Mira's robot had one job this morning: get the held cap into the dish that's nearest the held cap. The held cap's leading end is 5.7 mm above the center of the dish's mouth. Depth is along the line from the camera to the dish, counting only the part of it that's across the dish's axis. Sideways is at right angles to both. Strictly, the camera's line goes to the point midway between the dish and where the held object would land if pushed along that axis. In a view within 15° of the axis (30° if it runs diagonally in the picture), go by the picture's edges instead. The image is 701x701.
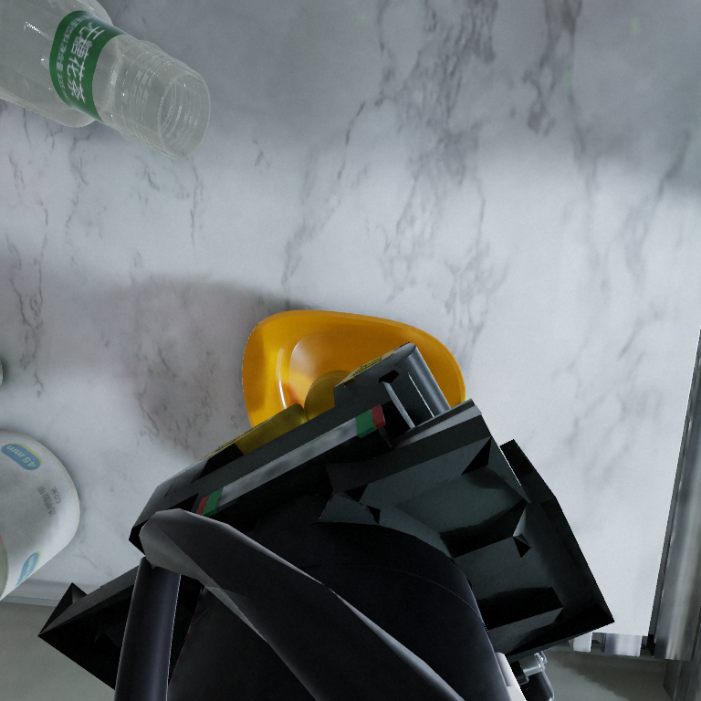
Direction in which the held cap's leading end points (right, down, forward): [0.04, -0.23, 0.97]
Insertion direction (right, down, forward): [0.13, -0.21, 0.97]
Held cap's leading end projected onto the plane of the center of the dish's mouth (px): (341, 397)

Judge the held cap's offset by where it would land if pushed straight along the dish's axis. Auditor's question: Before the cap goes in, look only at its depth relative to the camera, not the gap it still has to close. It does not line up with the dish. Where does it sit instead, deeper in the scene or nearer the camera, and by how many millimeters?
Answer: Nearer the camera, 5.8 mm
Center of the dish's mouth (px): (343, 410)
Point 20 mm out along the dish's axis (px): (336, 427)
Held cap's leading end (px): (339, 401)

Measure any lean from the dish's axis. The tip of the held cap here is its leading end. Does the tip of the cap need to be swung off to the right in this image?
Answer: Yes.

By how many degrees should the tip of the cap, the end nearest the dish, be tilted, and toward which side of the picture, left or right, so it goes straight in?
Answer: 5.0° to the right
